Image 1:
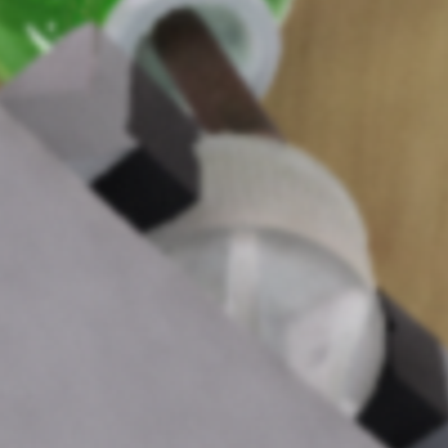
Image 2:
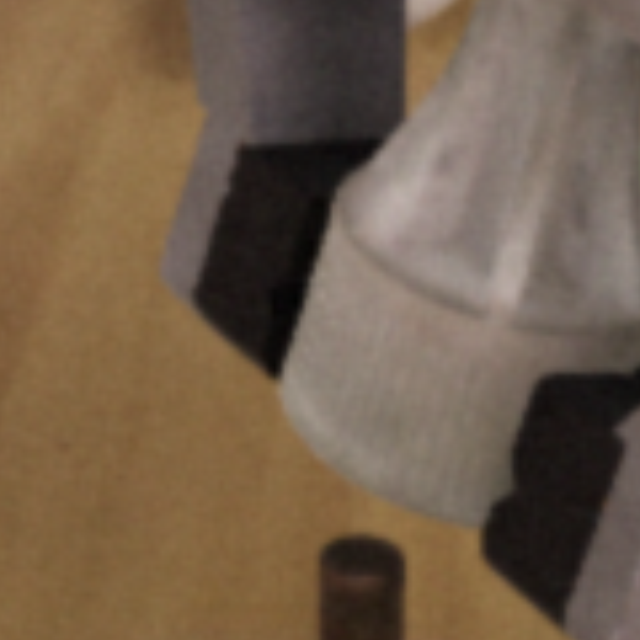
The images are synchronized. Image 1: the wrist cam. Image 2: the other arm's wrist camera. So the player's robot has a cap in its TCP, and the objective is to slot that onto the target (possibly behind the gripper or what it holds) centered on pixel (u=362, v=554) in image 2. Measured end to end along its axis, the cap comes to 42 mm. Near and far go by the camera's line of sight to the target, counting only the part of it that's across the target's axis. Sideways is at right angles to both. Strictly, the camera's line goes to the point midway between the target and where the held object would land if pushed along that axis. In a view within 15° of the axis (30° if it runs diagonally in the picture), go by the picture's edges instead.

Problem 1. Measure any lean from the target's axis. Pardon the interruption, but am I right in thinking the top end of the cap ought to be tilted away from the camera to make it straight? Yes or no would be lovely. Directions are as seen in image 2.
Yes
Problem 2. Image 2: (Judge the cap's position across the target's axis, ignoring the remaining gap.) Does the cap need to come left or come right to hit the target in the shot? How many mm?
Left, 7 mm
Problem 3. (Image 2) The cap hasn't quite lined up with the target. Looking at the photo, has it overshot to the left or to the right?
It has overshot to the right.
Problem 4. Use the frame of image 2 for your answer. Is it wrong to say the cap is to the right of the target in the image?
No
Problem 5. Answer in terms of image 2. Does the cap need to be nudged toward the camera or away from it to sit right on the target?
Toward it
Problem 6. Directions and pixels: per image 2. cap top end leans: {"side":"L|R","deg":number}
{"side":"R","deg":13.2}
